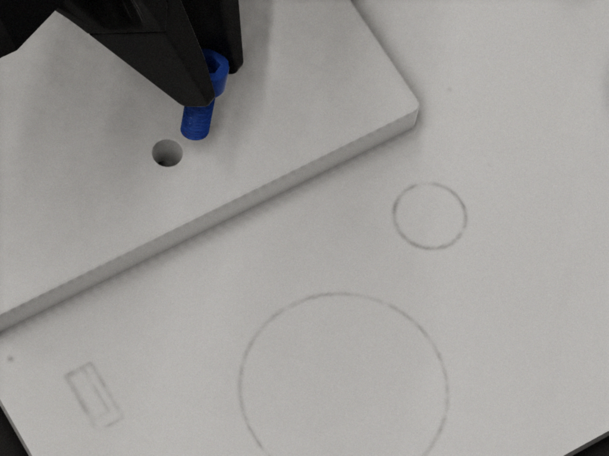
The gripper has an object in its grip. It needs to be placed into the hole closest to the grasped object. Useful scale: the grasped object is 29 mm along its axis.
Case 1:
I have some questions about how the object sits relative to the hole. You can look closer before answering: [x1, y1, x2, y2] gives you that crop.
[130, 70, 250, 190]
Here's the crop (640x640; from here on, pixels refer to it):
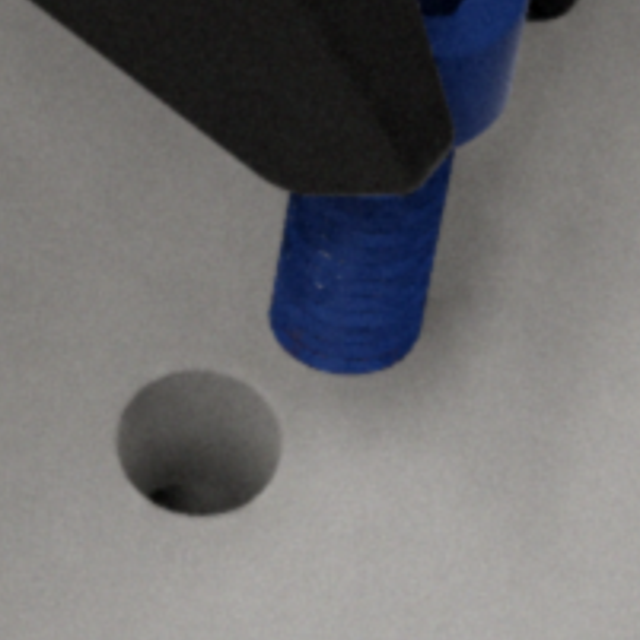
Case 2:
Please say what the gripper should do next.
Tilt the object's rear end 4° left and 15° towards the camera, pivoting on its lower end. Shift the object 7 mm left and 3 mm towards the camera. Then guide it straight in.
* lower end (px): [344, 325]
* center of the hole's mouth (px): [199, 441]
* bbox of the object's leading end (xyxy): [269, 269, 418, 381]
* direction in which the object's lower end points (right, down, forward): [-0.16, 0.64, 0.75]
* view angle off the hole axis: 27°
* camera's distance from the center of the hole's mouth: 73.5 cm
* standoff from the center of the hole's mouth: 10 mm
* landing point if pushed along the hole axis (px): [336, 407]
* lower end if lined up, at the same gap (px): [205, 359]
